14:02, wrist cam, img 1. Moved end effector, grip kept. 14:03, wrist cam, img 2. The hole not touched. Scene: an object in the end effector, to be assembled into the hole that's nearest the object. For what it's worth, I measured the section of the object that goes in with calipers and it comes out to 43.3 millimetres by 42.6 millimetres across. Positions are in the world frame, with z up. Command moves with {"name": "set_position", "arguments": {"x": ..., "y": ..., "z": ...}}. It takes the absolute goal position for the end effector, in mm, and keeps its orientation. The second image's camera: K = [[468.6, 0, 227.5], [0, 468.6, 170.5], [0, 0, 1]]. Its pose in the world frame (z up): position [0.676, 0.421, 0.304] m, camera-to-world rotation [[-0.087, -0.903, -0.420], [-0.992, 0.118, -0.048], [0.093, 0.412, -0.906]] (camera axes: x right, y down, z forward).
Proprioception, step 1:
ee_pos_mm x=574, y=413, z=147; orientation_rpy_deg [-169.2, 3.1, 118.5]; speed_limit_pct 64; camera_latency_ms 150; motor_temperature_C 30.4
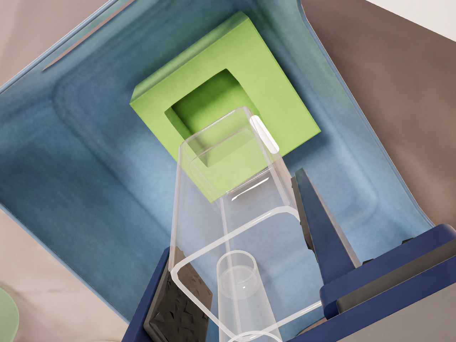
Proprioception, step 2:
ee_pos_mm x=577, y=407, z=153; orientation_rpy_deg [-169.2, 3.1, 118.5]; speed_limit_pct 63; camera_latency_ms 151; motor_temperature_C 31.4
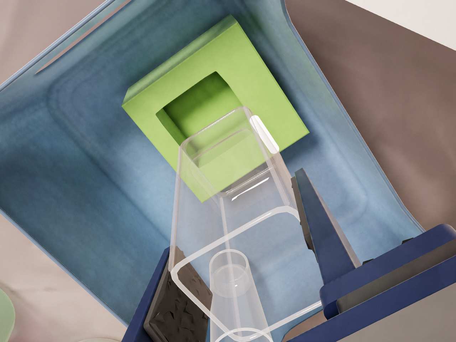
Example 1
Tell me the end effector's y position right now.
407 mm
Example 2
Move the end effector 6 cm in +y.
{"name": "set_position", "arguments": {"x": 577, "y": 467, "z": 153}}
